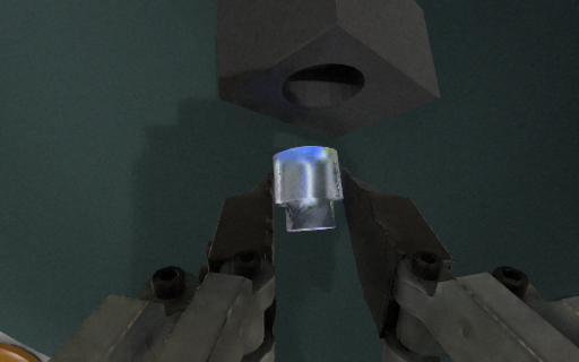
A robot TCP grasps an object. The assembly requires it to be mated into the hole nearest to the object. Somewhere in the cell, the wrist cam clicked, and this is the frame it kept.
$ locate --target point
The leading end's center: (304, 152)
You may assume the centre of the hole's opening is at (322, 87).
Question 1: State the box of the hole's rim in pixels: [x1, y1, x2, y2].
[281, 63, 364, 106]

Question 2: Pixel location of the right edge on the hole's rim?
(365, 82)

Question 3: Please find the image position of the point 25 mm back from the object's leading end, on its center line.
(311, 226)

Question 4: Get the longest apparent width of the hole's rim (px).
83 px

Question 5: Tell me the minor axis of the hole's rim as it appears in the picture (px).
42 px

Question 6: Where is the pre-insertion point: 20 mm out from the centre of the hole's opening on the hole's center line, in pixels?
(329, 143)

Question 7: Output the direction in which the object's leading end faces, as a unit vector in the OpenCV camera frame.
[-0.08, -0.98, 0.18]

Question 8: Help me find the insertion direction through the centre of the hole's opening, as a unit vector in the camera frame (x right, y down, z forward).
[-0.07, -0.96, 0.26]

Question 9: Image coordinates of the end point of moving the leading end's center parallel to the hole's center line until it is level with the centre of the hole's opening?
(300, 101)

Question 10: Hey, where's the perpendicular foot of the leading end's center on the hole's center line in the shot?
(328, 142)

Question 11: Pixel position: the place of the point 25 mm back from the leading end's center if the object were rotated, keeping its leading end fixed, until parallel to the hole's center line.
(311, 225)

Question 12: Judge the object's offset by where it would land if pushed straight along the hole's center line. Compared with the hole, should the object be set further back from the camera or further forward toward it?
Further forward

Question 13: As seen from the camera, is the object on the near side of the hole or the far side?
far

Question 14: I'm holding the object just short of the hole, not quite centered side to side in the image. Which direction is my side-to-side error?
Leftward.

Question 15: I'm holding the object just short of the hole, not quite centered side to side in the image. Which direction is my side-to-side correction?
Rightward.

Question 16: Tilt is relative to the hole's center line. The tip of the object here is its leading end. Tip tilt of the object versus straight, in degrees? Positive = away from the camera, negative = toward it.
-5°

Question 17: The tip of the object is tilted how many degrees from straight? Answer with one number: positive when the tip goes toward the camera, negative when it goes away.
+5°

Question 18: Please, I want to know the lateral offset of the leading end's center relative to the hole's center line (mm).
11.4 mm
